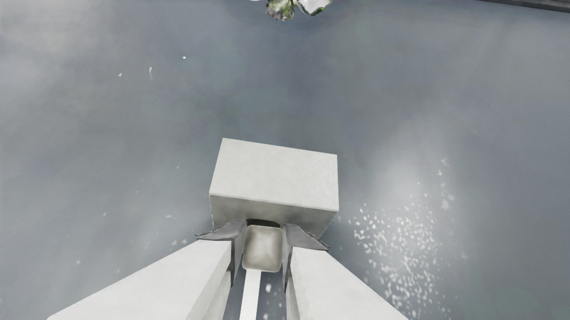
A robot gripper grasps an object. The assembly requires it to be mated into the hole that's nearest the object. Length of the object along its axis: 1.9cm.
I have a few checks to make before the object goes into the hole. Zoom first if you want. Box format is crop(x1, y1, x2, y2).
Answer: crop(220, 170, 320, 270)
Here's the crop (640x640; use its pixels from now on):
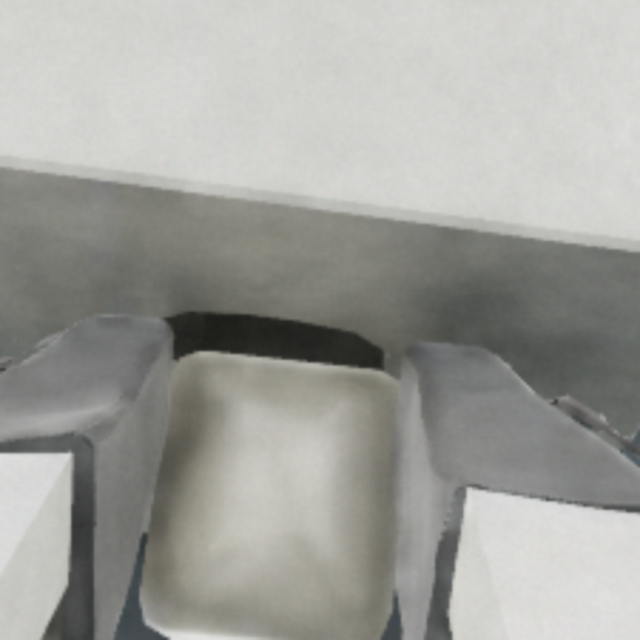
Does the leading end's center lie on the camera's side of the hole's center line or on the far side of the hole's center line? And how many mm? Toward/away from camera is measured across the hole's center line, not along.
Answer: 0.3 mm to the camera's side
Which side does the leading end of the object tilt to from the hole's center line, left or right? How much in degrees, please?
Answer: 1 degree left
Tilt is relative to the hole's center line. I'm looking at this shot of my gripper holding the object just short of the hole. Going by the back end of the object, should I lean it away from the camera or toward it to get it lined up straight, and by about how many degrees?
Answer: Toward the camera, 3°
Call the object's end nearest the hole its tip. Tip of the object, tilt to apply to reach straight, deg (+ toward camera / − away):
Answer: -3°
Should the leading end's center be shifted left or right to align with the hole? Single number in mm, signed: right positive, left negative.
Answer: -1.9
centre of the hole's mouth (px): (266, 350)
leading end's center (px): (289, 369)
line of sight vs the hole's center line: 67 degrees
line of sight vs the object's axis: 71 degrees
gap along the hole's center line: 1.4 mm
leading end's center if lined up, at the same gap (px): (263, 367)
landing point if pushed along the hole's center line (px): (291, 351)
